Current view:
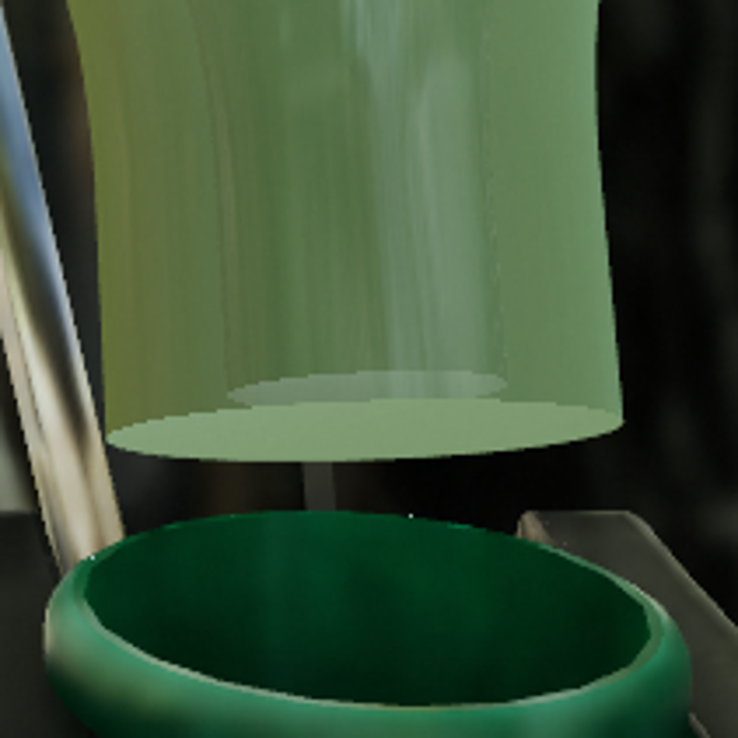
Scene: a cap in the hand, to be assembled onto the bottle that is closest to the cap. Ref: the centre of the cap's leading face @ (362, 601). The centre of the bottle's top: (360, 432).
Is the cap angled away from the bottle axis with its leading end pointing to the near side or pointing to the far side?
near side

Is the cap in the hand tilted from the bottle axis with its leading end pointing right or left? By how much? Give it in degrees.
5.2° right
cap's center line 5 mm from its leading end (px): (359, 698)
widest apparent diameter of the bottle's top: 517 px
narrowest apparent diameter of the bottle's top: 59 px
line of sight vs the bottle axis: 83.4°
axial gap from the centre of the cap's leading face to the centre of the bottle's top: 8.2 mm
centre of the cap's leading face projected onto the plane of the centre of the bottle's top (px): (351, 434)
